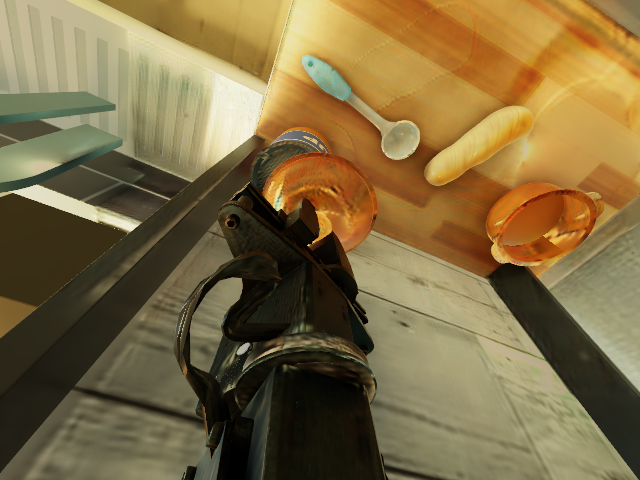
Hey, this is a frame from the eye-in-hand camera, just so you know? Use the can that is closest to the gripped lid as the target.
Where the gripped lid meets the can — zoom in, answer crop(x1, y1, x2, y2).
crop(230, 70, 450, 290)
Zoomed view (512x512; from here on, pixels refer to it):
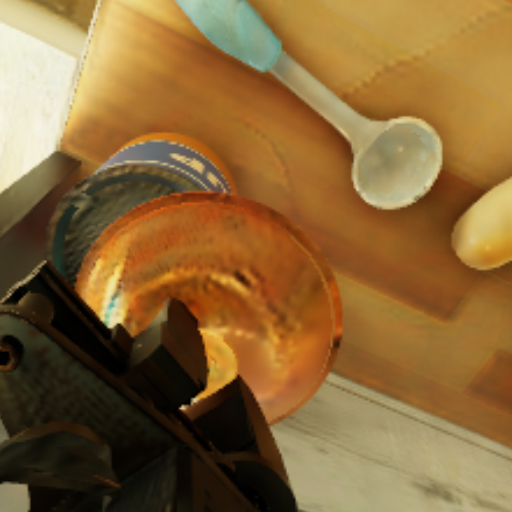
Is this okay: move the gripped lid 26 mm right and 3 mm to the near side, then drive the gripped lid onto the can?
No. That move goes the wrong way. Move the gripped lid 26 mm left and 3 mm to the near side. Then slide it straight on.
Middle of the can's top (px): (141, 268)
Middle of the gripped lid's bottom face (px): (206, 328)
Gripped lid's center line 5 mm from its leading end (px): (204, 336)
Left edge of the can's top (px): (44, 239)
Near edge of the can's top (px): (165, 168)
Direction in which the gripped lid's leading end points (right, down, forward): [0.08, -0.54, 0.84]
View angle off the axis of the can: 22 degrees
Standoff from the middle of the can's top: 26 mm
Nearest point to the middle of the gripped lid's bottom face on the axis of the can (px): (129, 296)
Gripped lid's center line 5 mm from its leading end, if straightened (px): (205, 335)
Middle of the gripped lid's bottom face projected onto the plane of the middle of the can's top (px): (210, 297)
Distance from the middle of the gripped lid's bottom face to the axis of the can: 26 mm
